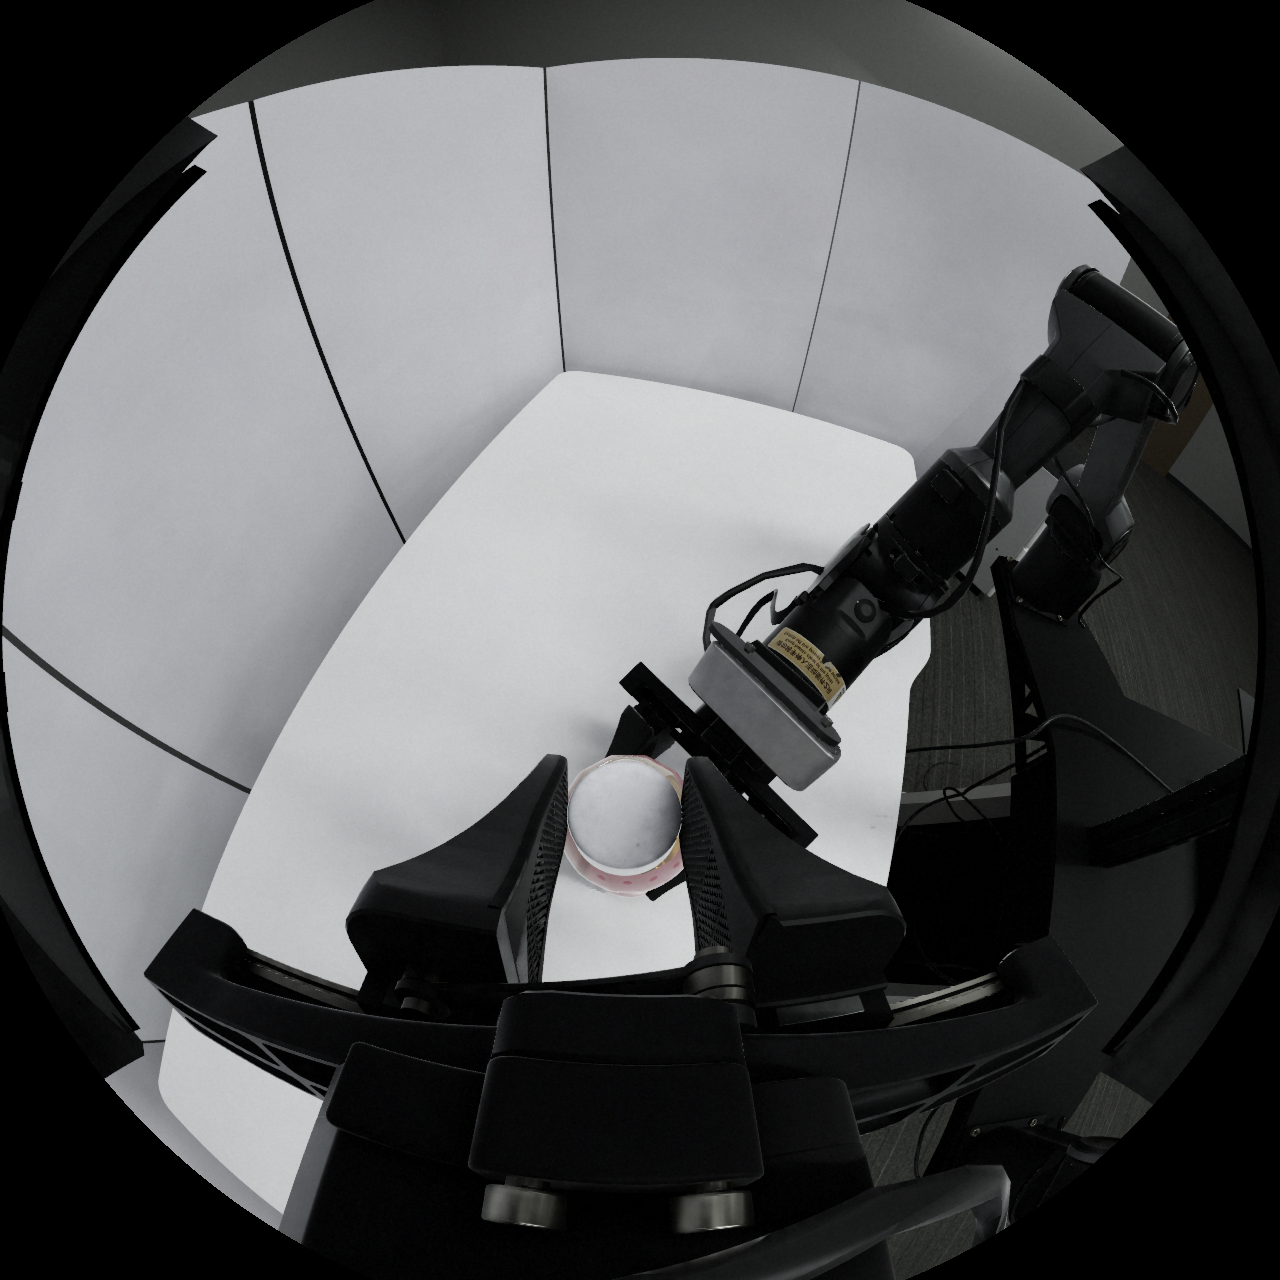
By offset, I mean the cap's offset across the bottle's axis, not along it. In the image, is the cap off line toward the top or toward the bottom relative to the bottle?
Toward the bottom
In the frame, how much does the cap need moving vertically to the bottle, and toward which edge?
14.8 mm, toward the top edge
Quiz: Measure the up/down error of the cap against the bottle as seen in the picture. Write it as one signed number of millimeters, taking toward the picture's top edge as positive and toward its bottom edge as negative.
-14.8 mm
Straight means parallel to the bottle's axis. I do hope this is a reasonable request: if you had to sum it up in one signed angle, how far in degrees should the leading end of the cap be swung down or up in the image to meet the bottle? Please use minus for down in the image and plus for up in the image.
+5°
